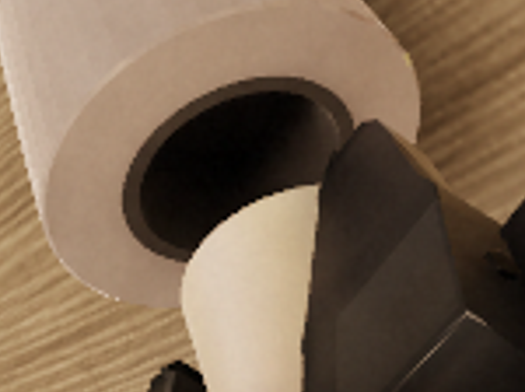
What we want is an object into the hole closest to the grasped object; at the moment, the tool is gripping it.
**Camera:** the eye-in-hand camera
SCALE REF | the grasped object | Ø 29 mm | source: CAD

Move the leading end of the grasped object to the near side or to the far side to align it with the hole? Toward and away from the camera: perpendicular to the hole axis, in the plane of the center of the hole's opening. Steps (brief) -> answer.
Leading end at (295, 273), hole at (243, 177)
Gap along the axis ≈ 19.9 mm
Pushed straight in, it lands at (238, 167)
Its miss has a component of 11.6 px to the near side
Scale that way ≈ 4.77 px/mm
Offset = 11.6 / 4.77 = 2.4 mm
Answer: Far side
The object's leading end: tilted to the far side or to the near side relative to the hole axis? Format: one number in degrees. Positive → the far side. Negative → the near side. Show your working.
If it were straight, the object would be seen about 56° from end-on
It's seen about 50° from end-on
Its tail end leans 56 - 50 = 6° to the near side, so its leading end points to the far side
Answer: 6
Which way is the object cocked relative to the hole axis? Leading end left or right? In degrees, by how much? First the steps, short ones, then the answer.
Leading end at (295, 273)
10 mm back along its center line: (322, 333)
If it were straight, that would be at (329, 335)
The difference has a component of 5.0 px left
At about 8.69 px/mm, that's 5.0 / 8.69 = 0.6 mm
Its tail end leans asin(0.6 / 10) = 3° that way, so its leading end points right
Answer: 3 degrees right
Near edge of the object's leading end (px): (256, 198)
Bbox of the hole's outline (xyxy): [139, 91, 340, 252]
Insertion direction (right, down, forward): [-0.37, -0.57, 0.73]
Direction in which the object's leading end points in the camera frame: [-0.28, -0.52, 0.81]
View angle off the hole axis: 49 degrees
